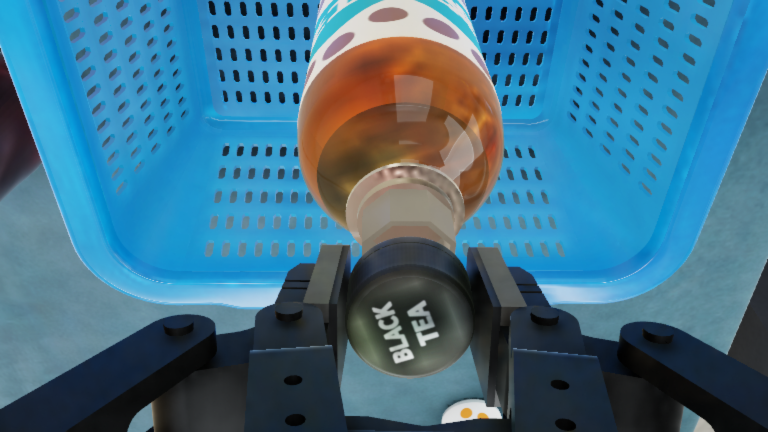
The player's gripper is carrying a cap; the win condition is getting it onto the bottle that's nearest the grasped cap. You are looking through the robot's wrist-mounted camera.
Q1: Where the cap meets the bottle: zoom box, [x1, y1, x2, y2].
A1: [310, 170, 500, 360]
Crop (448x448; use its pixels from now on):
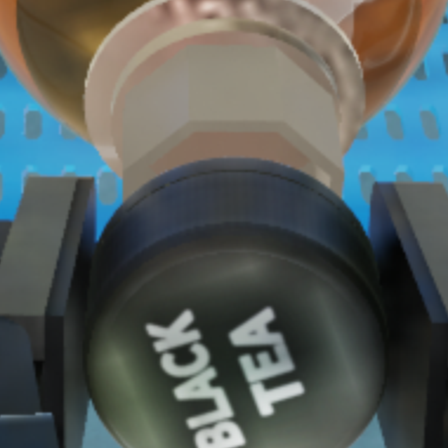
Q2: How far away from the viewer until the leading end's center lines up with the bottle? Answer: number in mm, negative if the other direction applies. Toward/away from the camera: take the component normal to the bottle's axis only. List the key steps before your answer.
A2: Leading end at (233, 286), bottle at (231, 207)
Gap along the axis ≈ 6.3 mm
Pushed straight on, it lands at (230, 245)
Its miss has a component of 38.3 px away from the viewer
Scale that way ≈ 7.03 px/mm
Offset = 38.3 / 7.03 = 5.4 mm
Final answer: -5.4
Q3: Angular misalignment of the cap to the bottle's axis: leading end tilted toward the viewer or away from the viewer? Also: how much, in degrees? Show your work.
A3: Leading end at (233, 286)
10 mm back along its center line: (235, 336)
If it were straight, that would be at (237, 358)
The difference has a component of 18.9 px toward the viewer
At about 7.1 px/mm, that's 18.9 / 7.1 = 2.7 mm
Its back end leans asin(2.7 / 10) = 16° that way, so its leading end points away from the viewer
Final answer: 16° away
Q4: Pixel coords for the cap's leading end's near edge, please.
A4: (225, 155)
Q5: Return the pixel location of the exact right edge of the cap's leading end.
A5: (377, 278)
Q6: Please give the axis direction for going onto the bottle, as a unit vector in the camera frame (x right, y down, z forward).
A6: [-0.01, -0.61, 0.79]
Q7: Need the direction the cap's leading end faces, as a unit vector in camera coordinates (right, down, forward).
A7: [0.02, -0.38, 0.93]
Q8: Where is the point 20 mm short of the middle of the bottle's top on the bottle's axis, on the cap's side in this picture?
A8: (240, 346)
